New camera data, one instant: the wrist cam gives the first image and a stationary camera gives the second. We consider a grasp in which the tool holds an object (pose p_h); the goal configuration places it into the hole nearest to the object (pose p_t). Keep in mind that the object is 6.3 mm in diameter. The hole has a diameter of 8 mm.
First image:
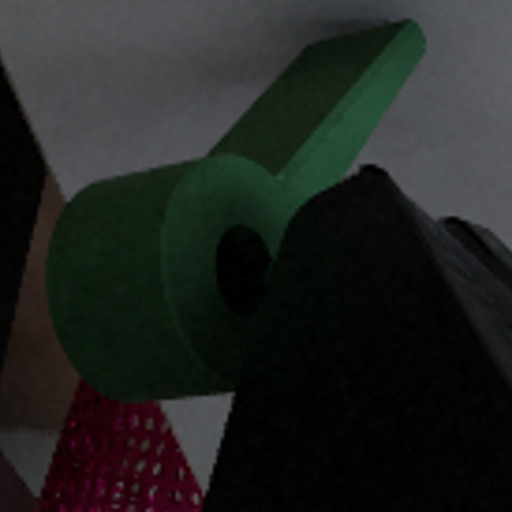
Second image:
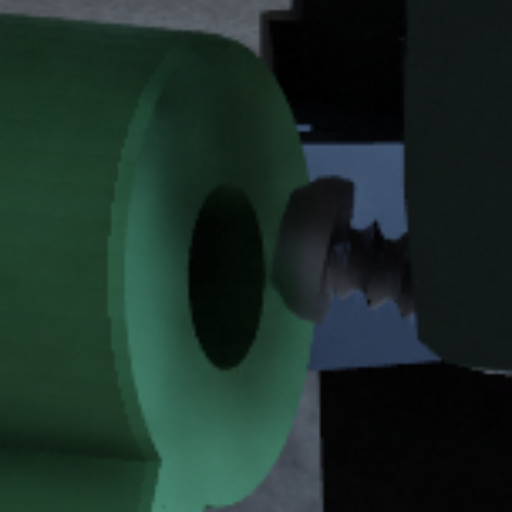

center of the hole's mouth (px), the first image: [245, 271]
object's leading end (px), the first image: [283, 297]
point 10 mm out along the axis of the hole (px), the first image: [340, 255]
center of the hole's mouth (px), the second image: [227, 277]
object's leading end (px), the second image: [282, 237]
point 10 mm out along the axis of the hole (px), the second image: [449, 299]
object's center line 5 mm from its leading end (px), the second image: [399, 272]
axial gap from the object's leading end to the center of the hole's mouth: 3.2 mm
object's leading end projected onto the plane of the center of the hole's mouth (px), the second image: [209, 230]
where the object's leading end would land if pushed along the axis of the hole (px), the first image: [253, 301]
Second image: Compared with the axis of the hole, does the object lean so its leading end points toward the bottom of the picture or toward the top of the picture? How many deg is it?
11 deg up
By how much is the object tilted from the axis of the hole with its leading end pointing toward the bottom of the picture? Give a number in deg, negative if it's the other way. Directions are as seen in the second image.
-11
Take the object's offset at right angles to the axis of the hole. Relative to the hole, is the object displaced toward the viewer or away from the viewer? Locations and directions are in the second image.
Toward the viewer
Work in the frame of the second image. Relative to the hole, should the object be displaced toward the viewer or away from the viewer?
Away from the viewer
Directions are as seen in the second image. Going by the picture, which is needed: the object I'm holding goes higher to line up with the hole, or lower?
lower
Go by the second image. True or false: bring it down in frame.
True
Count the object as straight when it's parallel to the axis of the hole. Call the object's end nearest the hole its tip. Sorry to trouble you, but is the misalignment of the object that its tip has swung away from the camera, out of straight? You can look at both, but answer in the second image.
No
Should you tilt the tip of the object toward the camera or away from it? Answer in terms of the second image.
away
